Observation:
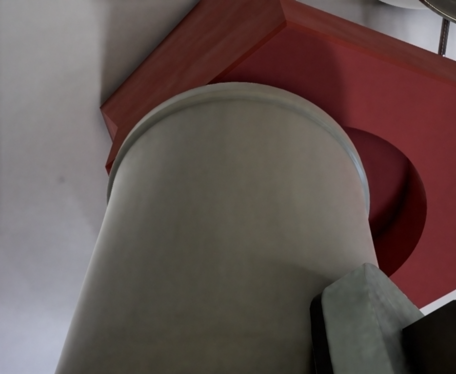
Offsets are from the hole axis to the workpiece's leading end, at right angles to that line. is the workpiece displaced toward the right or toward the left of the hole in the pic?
toward the left
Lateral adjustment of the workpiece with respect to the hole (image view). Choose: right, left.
Right
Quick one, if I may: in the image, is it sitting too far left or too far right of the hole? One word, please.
left
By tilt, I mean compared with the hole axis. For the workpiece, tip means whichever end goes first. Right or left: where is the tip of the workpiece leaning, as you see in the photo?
right
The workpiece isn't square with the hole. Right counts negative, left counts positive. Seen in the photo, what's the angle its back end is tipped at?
2°
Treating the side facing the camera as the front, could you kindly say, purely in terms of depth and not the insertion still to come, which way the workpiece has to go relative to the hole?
Toward the back
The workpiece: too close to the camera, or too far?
Too close
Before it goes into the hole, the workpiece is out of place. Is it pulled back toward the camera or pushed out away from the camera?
Pulled back
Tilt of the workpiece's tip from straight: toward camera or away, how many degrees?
Away, 3°
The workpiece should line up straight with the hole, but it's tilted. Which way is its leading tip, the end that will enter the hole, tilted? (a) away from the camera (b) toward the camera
a
